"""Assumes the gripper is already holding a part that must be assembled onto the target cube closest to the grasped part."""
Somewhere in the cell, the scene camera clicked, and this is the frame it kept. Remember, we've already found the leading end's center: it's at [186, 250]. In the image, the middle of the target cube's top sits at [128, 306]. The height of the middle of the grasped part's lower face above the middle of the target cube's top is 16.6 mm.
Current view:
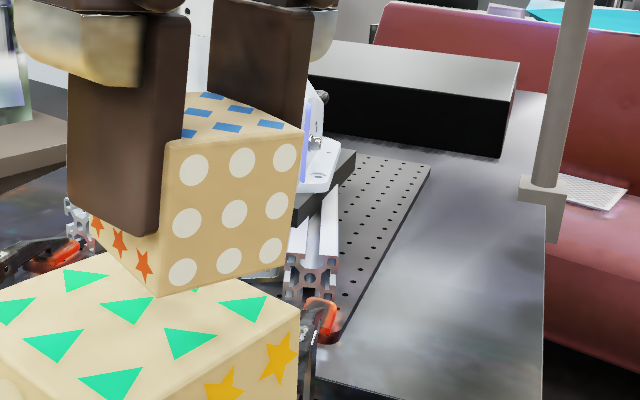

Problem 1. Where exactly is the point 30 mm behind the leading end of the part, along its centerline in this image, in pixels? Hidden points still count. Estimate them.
[197, 112]
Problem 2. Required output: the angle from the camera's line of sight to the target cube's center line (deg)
60 degrees
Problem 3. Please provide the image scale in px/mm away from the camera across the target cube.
2.3
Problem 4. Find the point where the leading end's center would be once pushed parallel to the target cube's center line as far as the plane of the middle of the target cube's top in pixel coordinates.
[186, 319]
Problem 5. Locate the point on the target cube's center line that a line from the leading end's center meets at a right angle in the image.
[125, 238]
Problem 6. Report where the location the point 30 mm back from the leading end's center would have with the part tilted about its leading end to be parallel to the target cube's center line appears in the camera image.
[186, 110]
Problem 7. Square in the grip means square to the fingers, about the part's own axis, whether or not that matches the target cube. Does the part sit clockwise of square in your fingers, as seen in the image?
Yes
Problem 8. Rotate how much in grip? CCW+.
+13°
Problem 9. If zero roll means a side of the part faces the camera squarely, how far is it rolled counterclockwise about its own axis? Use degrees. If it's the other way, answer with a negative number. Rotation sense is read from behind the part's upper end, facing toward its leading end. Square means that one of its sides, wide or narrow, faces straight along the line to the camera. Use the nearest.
32
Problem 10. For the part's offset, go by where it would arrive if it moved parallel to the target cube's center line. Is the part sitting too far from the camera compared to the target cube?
No
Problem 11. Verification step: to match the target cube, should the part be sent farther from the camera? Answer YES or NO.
YES
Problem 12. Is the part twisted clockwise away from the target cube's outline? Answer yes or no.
Yes
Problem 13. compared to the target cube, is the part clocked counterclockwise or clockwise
clockwise
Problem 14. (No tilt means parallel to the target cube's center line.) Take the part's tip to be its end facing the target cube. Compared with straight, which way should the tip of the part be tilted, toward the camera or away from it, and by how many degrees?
Toward the camera, 2°
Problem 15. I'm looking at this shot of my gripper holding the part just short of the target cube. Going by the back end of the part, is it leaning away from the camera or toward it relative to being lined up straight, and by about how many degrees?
Toward the camera, 2°
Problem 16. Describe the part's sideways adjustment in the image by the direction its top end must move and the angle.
Left, 4°
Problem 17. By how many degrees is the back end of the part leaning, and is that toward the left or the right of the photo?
4°, toward the right.
